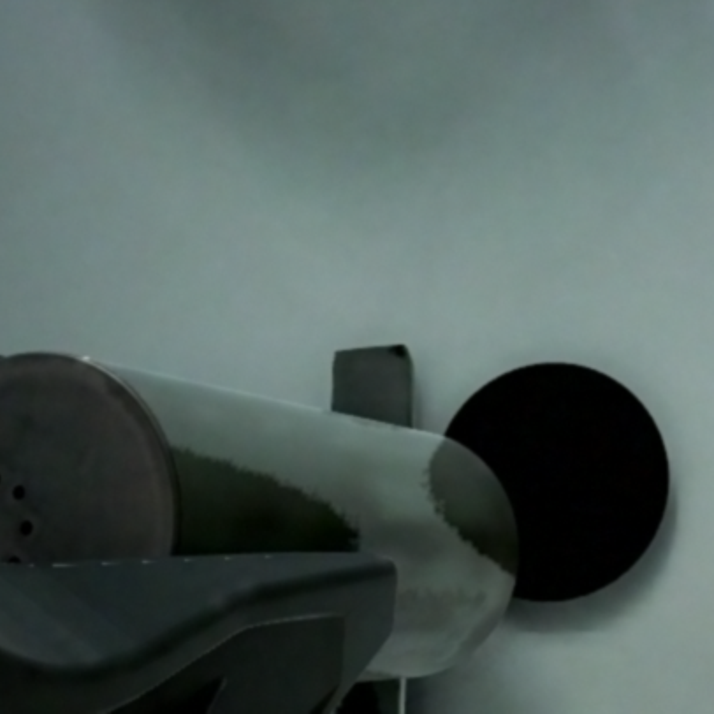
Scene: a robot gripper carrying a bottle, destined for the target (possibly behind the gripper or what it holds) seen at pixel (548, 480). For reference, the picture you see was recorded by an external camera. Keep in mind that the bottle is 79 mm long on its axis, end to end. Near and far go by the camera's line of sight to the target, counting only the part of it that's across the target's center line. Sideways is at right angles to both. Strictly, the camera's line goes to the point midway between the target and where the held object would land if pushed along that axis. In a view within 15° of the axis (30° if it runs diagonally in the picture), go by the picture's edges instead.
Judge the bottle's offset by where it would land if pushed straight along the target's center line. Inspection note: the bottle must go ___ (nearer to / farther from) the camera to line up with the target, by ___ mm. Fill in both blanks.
Nearer to, 10 mm
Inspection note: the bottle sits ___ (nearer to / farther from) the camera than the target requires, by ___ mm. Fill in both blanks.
Farther from, 10 mm
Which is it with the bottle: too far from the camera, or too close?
Too far from the camera, 10 mm.
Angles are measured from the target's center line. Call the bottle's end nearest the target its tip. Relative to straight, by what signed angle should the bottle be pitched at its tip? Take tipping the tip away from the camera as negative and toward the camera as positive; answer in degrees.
-6°
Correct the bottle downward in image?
No
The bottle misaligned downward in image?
Yes
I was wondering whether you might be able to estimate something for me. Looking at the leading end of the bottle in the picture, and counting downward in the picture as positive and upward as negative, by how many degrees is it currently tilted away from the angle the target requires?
-9°
